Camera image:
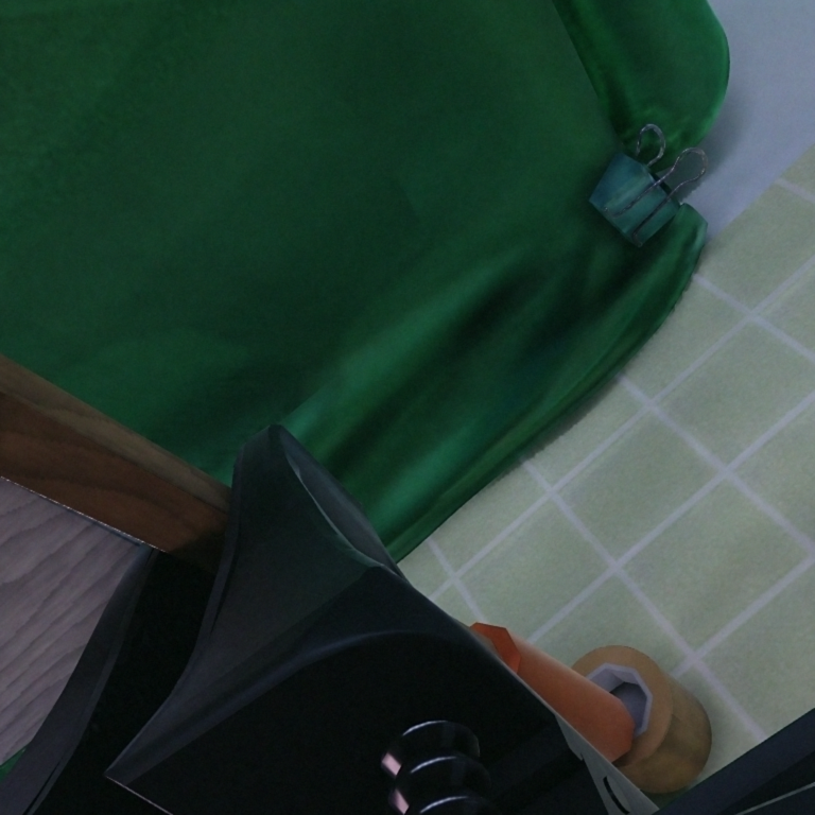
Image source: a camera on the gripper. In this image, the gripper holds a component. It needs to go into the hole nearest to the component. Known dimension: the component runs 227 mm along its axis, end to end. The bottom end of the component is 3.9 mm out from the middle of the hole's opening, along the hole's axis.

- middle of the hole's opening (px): x=612, y=704
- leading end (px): x=602, y=728
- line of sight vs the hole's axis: 25°
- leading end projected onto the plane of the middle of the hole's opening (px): x=608, y=732
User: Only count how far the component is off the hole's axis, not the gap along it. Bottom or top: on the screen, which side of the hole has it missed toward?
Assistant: bottom
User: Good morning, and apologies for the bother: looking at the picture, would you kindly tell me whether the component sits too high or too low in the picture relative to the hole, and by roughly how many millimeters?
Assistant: Too low, by 7 mm
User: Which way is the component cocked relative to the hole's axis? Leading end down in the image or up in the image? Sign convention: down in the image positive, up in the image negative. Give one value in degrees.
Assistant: -4
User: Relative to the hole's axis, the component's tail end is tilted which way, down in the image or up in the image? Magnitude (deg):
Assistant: 4° down
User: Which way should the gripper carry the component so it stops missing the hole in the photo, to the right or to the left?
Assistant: It should carry it to the right.
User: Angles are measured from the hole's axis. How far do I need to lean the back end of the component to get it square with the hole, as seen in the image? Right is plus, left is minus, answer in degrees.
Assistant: -3°
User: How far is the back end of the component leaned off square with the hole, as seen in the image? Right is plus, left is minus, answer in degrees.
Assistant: 3°
